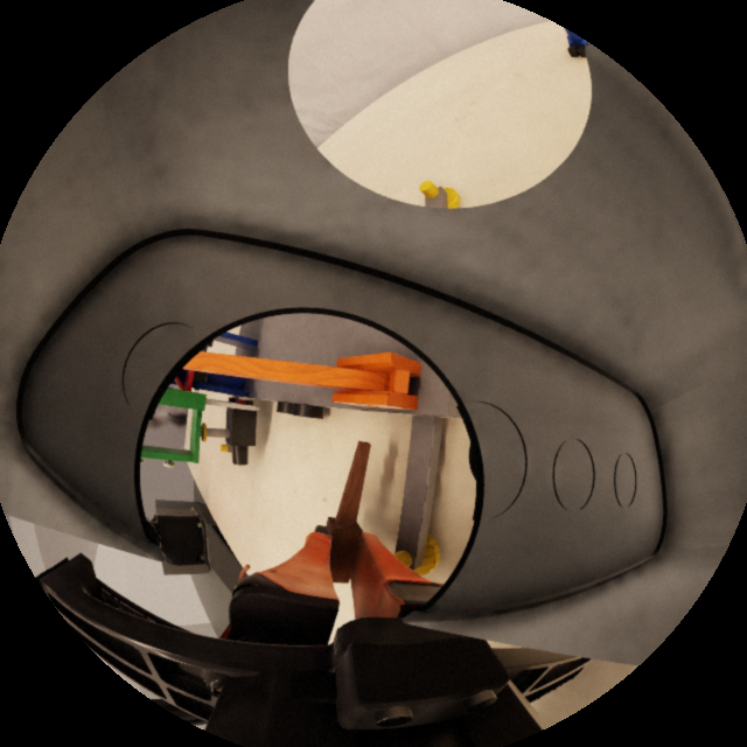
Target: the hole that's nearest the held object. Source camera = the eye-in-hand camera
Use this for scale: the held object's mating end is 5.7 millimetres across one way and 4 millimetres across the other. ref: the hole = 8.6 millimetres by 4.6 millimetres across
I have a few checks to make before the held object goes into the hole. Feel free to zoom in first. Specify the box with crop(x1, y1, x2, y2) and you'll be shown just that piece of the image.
crop(300, 380, 460, 540)
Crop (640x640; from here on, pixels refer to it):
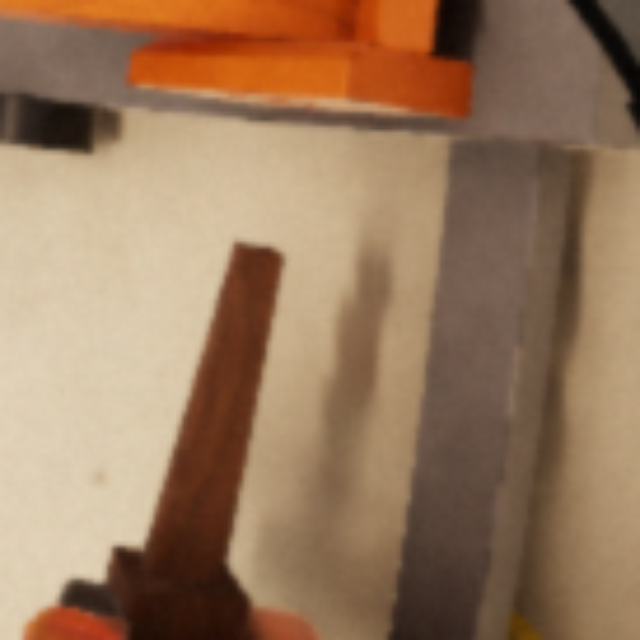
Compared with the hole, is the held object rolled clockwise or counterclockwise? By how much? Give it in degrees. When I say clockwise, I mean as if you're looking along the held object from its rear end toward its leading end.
Hard to tell from this view: somewhere between 25° clockwise and 17° counterclockwise. A closer look or another angle would help.
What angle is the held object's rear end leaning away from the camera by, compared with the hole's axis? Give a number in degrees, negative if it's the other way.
+1
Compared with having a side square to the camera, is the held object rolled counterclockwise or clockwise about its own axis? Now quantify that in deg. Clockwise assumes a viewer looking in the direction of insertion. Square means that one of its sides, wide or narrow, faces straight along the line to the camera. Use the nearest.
Unclear from this view: probably between 51° clockwise and 9° clockwise. I'd look again from closer, or from another side.
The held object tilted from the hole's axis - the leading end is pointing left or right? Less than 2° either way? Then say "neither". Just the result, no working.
right
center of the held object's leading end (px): (259, 247)
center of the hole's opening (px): (272, 99)
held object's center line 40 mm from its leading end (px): (181, 573)
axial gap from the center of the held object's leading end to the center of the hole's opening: 0.016 m
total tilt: 8°
